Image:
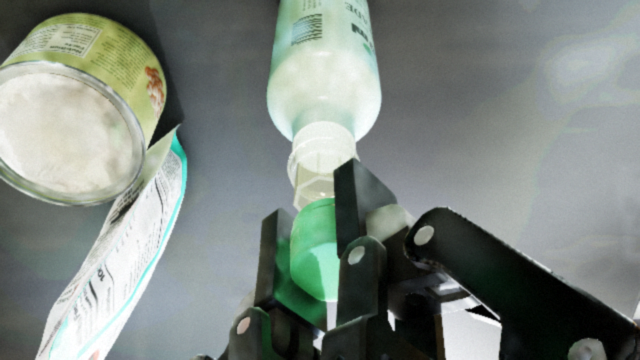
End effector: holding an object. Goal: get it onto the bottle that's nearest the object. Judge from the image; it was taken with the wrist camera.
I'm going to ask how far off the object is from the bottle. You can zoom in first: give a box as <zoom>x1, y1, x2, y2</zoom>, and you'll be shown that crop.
<zoom>240, 110, 420, 290</zoom>
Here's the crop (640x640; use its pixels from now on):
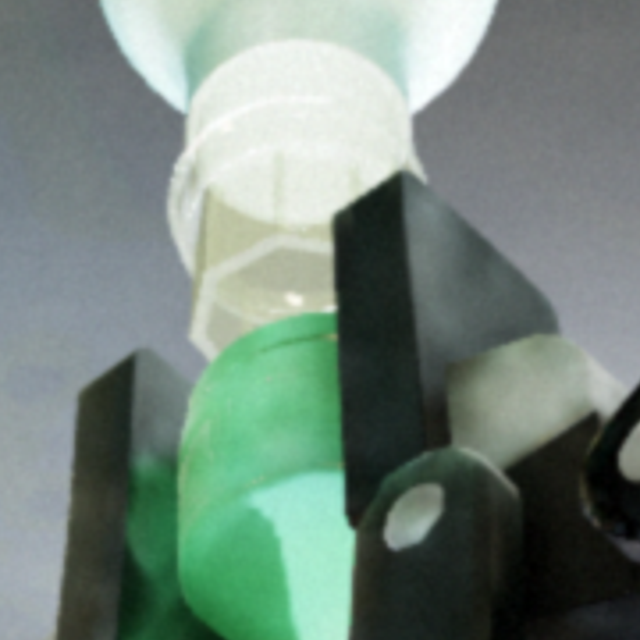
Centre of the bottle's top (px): (299, 321)
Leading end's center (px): (333, 425)
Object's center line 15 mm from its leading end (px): (336, 549)
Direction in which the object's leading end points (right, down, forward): [0.00, -0.60, 0.80]
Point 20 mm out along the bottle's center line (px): (299, 467)
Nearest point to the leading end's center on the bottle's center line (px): (299, 463)
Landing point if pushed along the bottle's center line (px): (330, 283)
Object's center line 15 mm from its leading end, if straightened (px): (336, 550)
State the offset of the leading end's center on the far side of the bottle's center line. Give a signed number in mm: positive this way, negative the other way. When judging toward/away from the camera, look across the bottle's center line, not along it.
-4
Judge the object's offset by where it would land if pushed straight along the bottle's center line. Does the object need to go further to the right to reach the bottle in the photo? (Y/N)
N
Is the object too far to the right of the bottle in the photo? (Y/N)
Y
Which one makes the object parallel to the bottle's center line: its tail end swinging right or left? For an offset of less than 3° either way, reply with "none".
none
